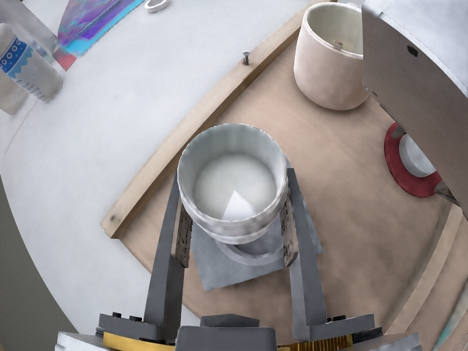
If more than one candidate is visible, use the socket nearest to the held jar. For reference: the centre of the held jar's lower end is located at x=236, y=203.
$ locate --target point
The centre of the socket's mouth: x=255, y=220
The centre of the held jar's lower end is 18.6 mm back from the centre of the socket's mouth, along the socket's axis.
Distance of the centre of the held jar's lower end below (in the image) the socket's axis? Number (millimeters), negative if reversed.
-8.9
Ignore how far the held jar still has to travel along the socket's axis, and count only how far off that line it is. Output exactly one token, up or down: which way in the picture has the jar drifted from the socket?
up
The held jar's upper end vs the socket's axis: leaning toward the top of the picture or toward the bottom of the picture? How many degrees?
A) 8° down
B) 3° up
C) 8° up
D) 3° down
C
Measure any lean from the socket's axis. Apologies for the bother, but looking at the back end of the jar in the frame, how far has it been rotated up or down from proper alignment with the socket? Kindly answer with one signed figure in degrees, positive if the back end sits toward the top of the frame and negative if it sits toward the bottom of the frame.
+8°
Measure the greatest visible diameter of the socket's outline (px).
77
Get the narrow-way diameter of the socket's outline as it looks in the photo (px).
75
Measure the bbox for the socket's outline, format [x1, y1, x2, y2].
[217, 182, 293, 258]
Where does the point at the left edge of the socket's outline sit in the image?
x=217, y=220
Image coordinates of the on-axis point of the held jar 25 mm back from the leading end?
x=234, y=189
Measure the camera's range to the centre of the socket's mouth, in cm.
15.4 cm
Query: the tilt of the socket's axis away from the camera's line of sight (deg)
5
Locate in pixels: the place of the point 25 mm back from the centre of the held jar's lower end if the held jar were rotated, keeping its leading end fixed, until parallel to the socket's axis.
x=230, y=196
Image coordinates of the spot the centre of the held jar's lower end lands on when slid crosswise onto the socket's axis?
x=253, y=217
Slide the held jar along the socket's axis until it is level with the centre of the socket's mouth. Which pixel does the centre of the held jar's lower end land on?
x=239, y=207
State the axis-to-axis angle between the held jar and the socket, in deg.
9
